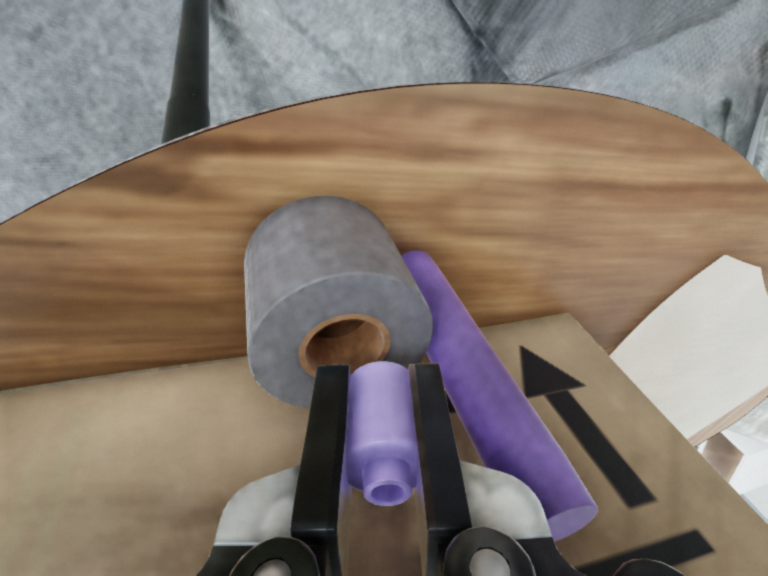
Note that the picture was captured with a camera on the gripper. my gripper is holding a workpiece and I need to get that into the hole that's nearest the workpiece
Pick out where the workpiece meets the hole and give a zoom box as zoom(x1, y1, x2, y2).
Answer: zoom(170, 220, 510, 560)
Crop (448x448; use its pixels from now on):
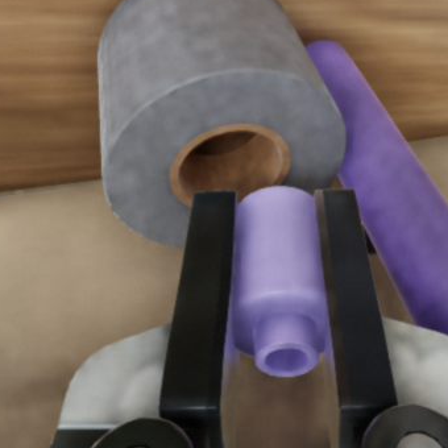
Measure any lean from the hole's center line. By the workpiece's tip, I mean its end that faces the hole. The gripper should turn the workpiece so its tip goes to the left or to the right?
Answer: So the tip goes to the left.
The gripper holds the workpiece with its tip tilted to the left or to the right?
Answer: The tip is tilted to the right.
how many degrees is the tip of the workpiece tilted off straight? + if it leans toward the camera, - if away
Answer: -5°
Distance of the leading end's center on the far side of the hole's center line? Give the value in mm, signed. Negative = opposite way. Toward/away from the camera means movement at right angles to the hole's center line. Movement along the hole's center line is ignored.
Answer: -2.6
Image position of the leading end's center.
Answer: [278, 216]
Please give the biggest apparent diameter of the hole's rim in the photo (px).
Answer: 106 px
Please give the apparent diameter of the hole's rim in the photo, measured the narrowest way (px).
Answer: 73 px
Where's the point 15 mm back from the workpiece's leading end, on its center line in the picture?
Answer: [281, 292]
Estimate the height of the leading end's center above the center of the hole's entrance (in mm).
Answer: 16.2 mm
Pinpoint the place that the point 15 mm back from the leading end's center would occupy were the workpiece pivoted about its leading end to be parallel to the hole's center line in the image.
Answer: [304, 291]
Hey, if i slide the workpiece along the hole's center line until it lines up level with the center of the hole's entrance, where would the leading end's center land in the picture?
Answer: [257, 153]
